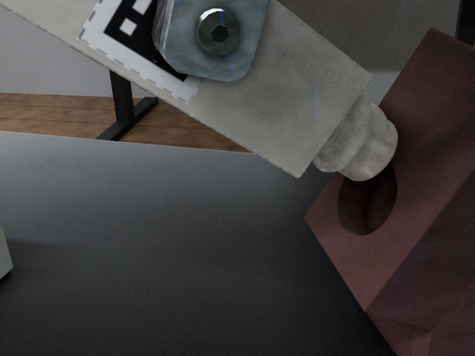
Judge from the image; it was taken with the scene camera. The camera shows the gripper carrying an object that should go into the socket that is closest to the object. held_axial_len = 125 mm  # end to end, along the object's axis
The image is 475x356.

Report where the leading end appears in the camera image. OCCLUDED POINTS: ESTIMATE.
(370, 150)
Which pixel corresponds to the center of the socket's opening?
(366, 193)
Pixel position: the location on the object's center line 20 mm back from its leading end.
(323, 119)
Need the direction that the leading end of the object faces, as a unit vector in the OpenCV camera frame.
[0.77, 0.42, 0.48]
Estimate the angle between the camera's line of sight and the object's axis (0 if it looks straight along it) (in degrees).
51°
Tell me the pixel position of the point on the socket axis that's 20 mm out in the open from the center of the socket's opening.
(315, 172)
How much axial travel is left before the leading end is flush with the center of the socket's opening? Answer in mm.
4 mm
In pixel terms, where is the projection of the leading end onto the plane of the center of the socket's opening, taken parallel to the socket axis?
(379, 155)
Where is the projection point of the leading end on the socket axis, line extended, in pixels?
(357, 189)
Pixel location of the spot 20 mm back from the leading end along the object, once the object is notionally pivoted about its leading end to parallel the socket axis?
(318, 126)
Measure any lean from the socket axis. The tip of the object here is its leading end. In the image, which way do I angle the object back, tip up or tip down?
Tip up
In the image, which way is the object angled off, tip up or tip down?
Tip down
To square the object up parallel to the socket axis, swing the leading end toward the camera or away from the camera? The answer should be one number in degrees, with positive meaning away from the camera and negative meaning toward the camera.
-1
